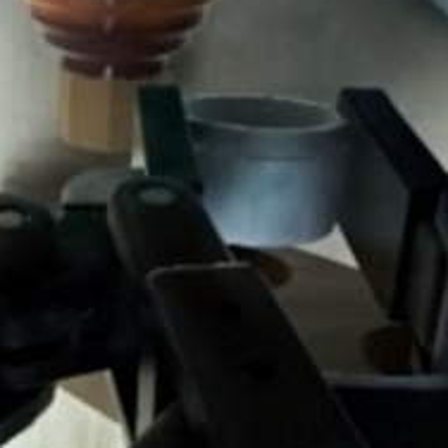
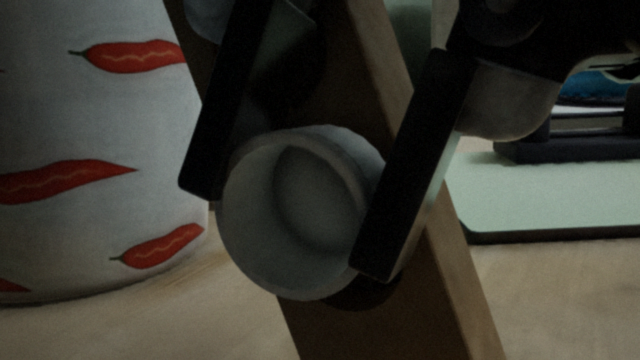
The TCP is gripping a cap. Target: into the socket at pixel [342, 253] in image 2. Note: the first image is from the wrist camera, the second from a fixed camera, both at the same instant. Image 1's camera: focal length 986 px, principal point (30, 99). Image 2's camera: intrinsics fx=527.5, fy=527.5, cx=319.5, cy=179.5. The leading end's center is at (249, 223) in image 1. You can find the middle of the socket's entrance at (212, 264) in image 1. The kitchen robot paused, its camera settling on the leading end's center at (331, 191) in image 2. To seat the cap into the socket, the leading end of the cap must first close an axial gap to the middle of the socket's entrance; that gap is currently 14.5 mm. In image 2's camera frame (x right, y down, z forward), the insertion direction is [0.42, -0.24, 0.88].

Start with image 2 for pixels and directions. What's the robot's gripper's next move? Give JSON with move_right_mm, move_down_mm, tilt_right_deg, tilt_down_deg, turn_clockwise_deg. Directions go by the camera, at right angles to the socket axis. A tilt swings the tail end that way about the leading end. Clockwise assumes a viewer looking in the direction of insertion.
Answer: {"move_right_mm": -3.3, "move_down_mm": 19.8, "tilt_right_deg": -1, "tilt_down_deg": 1, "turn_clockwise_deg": 0}
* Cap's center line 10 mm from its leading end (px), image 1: (253, 166)
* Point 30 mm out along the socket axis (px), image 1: (222, 112)
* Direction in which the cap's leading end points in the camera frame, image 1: [-0.02, 0.98, 0.19]
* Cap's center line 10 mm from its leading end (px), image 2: (310, 204)
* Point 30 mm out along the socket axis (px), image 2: (282, 310)
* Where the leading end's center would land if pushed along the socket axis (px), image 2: (356, 175)
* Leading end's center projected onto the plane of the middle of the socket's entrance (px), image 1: (243, 304)

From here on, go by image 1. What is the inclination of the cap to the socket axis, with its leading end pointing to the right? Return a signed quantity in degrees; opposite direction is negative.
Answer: 0
